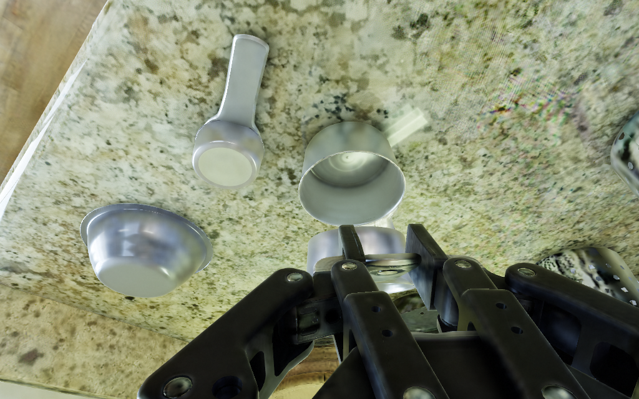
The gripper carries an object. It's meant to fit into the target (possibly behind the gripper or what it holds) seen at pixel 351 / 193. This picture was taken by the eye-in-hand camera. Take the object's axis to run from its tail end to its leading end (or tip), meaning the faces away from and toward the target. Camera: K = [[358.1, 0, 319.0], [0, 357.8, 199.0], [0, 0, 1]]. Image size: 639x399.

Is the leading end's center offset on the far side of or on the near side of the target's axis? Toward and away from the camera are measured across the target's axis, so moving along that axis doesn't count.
near side
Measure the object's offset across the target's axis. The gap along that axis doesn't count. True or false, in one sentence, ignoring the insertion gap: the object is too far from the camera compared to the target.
False, it is not too far from the camera.
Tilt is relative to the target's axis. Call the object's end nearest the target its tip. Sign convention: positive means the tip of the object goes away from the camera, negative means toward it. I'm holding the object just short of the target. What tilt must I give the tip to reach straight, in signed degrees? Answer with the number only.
22.8
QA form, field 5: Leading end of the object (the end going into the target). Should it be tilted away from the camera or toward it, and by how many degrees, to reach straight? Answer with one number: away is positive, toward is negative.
22.8°
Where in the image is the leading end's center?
[355, 238]
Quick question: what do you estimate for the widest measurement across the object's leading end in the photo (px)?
96
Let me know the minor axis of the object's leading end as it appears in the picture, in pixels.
24
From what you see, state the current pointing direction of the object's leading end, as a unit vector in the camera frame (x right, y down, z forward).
[-0.04, -0.93, 0.35]
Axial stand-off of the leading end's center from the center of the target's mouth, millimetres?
53 mm
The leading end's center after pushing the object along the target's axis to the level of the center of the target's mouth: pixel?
[349, 185]
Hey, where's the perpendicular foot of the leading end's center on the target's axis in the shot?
[358, 246]
